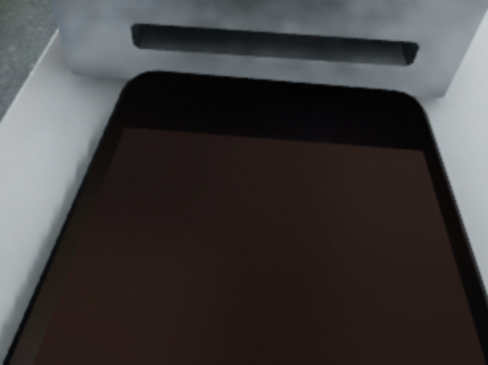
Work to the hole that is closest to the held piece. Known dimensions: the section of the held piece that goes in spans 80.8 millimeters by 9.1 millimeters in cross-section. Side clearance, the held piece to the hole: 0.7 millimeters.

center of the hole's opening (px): (276, 45)
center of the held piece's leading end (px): (276, 88)
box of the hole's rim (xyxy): [129, 22, 421, 66]
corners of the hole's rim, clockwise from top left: (129, 22), (421, 42), (411, 66), (133, 48)
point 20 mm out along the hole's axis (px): (275, 103)
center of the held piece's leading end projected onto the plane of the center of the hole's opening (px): (276, 62)

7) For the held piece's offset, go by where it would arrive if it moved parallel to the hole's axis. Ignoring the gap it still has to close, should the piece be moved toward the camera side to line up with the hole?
Yes

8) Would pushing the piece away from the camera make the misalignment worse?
Yes

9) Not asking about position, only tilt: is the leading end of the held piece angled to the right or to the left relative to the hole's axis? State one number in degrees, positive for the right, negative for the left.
1

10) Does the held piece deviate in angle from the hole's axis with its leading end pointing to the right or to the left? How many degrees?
1° right

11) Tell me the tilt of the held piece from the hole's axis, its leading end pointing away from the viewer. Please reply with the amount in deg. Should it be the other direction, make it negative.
9

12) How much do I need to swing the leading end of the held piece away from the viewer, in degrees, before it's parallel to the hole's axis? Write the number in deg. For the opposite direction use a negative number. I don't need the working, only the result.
-9

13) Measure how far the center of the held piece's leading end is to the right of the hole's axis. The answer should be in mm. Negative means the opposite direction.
0
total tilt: 9°
